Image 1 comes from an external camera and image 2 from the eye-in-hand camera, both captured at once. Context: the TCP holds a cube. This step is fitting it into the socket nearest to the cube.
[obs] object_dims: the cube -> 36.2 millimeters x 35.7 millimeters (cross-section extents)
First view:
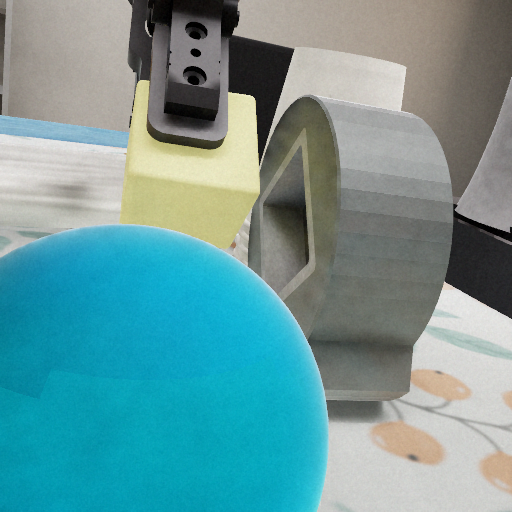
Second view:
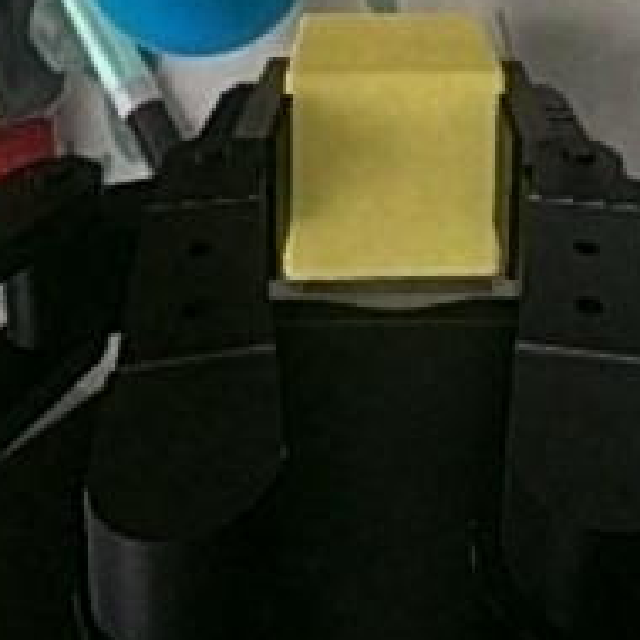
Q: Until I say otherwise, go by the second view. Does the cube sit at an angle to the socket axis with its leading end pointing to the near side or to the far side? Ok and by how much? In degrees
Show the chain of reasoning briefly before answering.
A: Leading end at [390, 224]
30 mm back along its center line: [393, 71]
If it were straight, that would be at [394, 71]
The difference has a component of 0.4 px to the far side
At about 1.93 px/mm, that's 0.4 / 1.93 = 0.2 mm
Its tail end leans asin(0.2 / 30) = 0° that way
Answer: 0°
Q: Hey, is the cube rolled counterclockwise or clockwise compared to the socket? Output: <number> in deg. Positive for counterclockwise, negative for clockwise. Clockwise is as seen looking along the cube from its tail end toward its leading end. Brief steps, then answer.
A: Across its leading end, its midline runs from [293, 225] to [486, 222]
Matched to the socket, that would run from [294, 223] to [486, 224]
So it's rolled about 2° counterclockwise
Answer: 2
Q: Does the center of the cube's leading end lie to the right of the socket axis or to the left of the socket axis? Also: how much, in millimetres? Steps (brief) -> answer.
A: Leading end at [390, 224], socket at [393, 238]
Gap along the axis ≈ 13.0 mm
Pushed straight in, it lands at [389, 287]
Its miss has a component of 2.5 px left
Scale that way ≈ 4.97 px/mm
Offset = 2.5 / 4.97 = 0.5 mm
Answer: 0.5 mm left
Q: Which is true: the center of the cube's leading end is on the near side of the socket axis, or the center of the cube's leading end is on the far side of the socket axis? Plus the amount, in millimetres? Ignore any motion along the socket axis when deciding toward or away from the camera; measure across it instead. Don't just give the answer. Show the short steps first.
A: The second view: leading end at [390, 224], socket at [393, 238]
The first view: leading end at [242, 176], socket at [282, 228]
Let g be the gap along the axis, d the offset away from the second view's camera, and s the offset to the right in the second view
s ≈ -0.5 mm
In the second view it looks 2.5 mm out along the axis: 0.86 g + 0.51 d = 2.5
In the first view it looks -15.2 mm across the axis (down is positive): 0.88 d + 0.47 s = -15.2
Solving: g = 13.0 mm, d = -17.0 mm
Answer: 17.0 mm to the near side
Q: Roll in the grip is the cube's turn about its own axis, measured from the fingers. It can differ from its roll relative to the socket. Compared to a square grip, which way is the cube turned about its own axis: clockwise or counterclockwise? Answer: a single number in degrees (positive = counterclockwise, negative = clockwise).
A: 2
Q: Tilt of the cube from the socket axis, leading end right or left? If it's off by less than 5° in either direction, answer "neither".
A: neither
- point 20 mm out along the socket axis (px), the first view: [220, 221]
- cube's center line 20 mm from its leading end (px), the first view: [179, 167]
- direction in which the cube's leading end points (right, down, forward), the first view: [0.96, 0.09, 0.28]
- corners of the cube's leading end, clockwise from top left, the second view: [301, 180], [474, 177], [500, 278], [283, 283]
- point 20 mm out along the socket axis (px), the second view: [394, 148]
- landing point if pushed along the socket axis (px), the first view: [281, 181]
